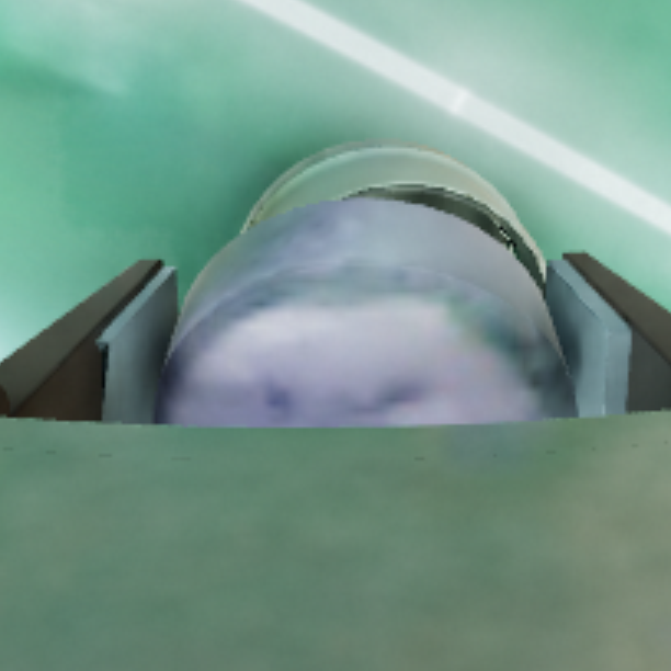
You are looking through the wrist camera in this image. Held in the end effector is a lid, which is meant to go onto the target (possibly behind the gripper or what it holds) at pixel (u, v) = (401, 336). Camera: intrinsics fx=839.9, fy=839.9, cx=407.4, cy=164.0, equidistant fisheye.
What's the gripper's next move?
Swing the lid's tail end 11° right and 11° closer to the camera, pivoting on its leading end. Move the lid 8 mm right and 3 mm farther from the camera. Then slide it straight on.
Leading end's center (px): [364, 368]
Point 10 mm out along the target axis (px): [411, 358]
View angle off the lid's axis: 39°
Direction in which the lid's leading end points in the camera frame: [-0.05, -0.42, 0.91]
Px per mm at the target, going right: 5.6
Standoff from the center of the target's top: 13 mm
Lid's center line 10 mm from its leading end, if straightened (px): [372, 395]
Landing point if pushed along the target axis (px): [355, 338]
